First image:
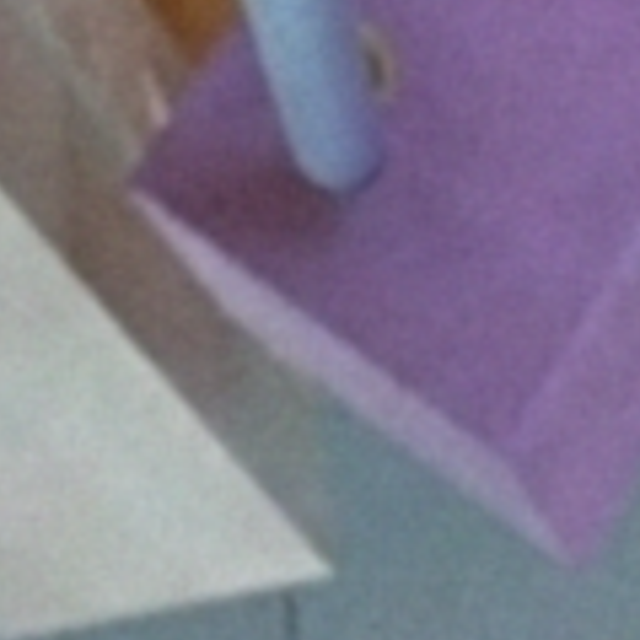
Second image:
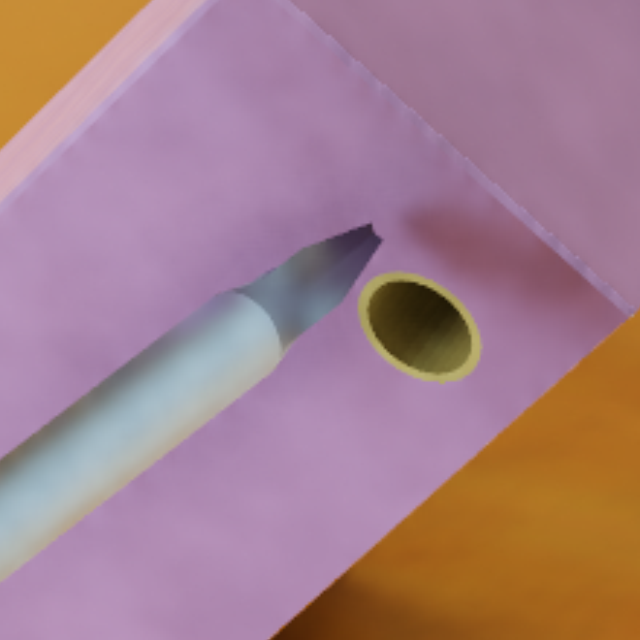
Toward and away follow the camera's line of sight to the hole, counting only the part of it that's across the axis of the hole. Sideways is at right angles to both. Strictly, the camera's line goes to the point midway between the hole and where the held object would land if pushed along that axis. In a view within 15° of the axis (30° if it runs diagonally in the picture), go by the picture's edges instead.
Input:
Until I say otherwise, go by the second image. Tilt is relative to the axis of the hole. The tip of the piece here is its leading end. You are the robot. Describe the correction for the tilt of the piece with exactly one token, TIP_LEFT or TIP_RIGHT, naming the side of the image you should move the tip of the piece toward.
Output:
TIP_LEFT

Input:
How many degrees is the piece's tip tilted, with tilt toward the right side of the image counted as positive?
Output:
11°

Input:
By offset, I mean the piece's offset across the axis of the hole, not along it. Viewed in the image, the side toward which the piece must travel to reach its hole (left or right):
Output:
Right

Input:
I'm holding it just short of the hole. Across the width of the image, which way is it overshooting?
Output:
To the left.

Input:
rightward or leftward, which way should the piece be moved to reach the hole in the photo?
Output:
rightward

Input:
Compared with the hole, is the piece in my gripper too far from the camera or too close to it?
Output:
It's too close to the camera.

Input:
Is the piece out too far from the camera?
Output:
No
